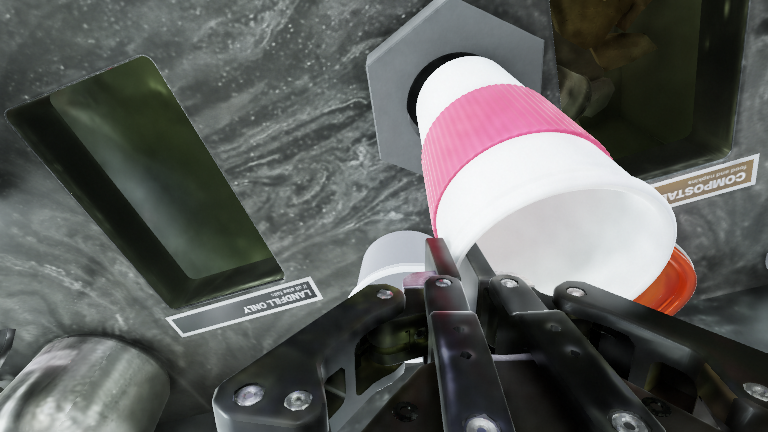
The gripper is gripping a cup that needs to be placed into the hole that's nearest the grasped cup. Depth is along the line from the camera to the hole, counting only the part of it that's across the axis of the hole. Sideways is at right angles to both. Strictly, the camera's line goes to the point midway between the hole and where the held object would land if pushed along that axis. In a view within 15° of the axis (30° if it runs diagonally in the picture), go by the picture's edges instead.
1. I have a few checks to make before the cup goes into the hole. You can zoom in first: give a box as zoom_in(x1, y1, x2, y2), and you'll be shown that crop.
zoom_in(270, 0, 670, 400)
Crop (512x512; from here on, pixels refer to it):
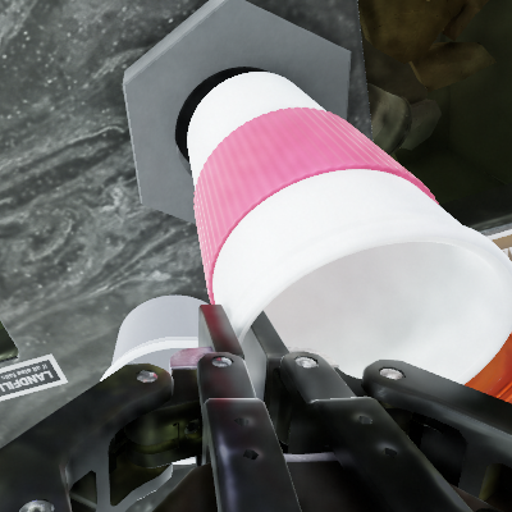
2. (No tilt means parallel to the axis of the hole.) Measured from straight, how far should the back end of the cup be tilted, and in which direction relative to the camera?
9°, toward the camera
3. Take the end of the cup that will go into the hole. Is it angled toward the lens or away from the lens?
Toward the lens
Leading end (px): (247, 133)
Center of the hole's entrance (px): (238, 133)
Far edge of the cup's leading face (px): (273, 177)
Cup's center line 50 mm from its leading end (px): (272, 177)
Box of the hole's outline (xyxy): [175, 67, 301, 192]
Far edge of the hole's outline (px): (266, 183)
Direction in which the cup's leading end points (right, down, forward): [-0.08, -0.63, 0.77]
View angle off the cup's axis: 28 deg
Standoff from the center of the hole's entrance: 9.2 mm
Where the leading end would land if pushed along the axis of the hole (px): (244, 128)
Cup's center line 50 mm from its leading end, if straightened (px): (266, 164)
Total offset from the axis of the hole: 4.6 mm
